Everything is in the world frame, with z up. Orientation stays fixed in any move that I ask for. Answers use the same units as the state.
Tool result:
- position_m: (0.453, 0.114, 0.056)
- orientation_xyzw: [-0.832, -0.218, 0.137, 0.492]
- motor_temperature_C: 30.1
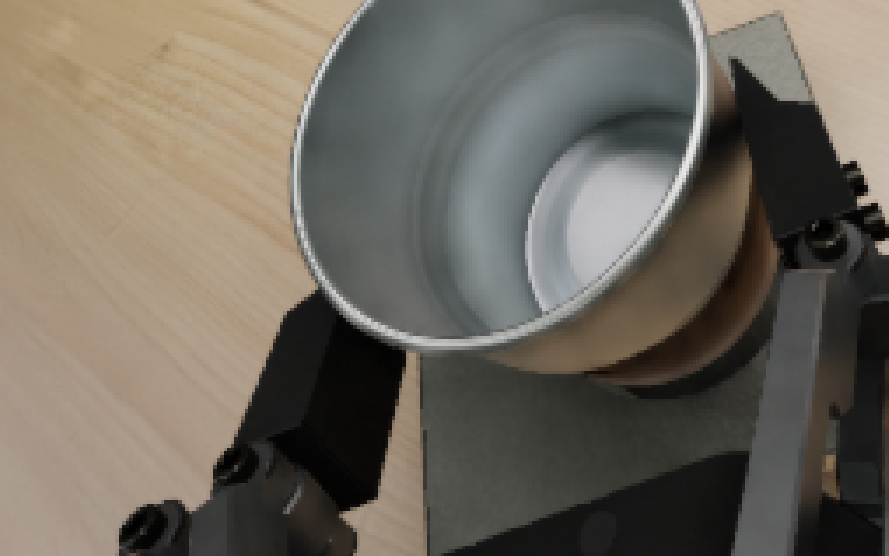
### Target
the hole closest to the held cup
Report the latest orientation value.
[-0.832, -0.218, 0.137, 0.492]
